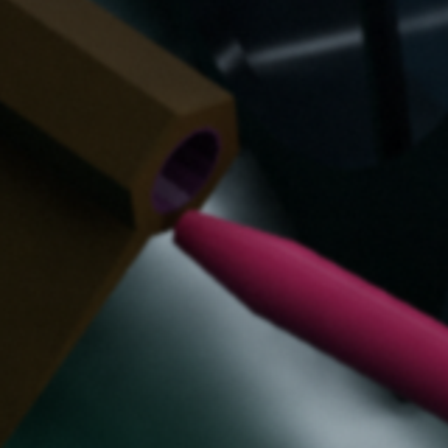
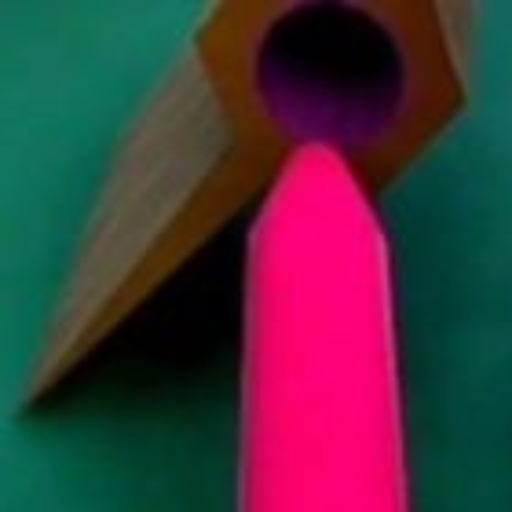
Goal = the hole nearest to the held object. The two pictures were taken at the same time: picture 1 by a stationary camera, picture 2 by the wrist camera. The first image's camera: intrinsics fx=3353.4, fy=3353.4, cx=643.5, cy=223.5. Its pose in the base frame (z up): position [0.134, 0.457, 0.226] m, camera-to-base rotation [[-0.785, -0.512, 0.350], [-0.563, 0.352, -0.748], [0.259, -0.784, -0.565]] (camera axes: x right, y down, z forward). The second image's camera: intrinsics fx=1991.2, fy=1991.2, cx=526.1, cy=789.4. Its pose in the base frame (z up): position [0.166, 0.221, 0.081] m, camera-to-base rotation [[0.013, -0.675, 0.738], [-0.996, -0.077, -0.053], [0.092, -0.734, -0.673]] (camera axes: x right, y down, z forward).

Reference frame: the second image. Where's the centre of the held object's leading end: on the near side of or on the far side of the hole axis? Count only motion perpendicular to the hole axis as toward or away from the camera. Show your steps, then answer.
The second image: leading end at [314, 172], hole at [330, 75]
The first image: leading end at [184, 227], hole at [186, 170]
Let g be the gap along the axis, d the offset away from the second image's camera, and s the offset to the right in the second image
s ≈ 0.3 mm
In the second image it looks 6.0 mm out along the axis: 0.4 g + 0.92 d = 6.0
In the first image it looks 3.1 mm out along the axis: 0.89 g + 0.24 d + 0.39 s = 3.1
Solving: g = 1.8 mm, d = 5.7 mm
=> far side
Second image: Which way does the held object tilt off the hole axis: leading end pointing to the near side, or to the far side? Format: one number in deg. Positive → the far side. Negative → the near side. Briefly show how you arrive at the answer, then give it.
If it were straight, the held object would be seen about 26° from end-on
It's seen about 24° from end-on
Its back end leans 26 - 24 = 2° to the near side, so its leading end points to the far side
=> 2
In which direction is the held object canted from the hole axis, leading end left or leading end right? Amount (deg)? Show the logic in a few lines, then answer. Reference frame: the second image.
Leading end at [314, 172]
30 mm back along its center line: [319, 411]
If it were straight, that would be at [263, 422]
The difference has a component of 52.5 px right
At about 18.91 px/mm, that's 52.5 / 18.91 = 2.8 mm
Its back end leans asin(2.8 / 30) = 5° that way, so its leading end points left
=> left, 5 deg
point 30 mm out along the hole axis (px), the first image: [414, 327]
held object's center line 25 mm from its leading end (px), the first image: [387, 341]
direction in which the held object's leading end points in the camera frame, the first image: [-0.84, -0.45, 0.29]
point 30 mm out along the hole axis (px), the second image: [280, 310]
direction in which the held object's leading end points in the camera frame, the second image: [-0.09, -0.66, 0.75]
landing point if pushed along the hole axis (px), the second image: [317, 160]
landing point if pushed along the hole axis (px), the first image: [171, 218]
